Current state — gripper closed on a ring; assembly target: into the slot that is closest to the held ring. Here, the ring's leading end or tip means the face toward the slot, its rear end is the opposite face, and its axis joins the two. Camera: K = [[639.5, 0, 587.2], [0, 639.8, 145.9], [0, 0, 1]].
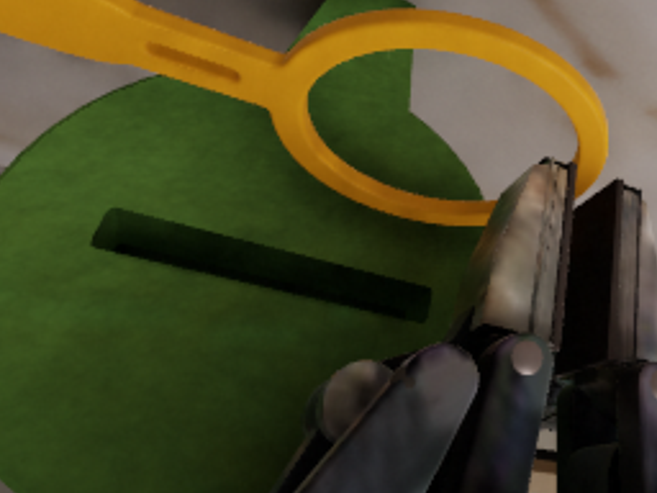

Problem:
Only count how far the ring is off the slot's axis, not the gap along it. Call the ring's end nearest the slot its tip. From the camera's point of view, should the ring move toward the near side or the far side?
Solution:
Toward the near side.

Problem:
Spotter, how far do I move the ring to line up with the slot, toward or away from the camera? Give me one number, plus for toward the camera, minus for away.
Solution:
+22 mm

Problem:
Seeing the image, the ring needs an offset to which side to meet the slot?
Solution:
The left

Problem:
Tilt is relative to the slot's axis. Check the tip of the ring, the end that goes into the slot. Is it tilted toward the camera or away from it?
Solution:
Toward the camera
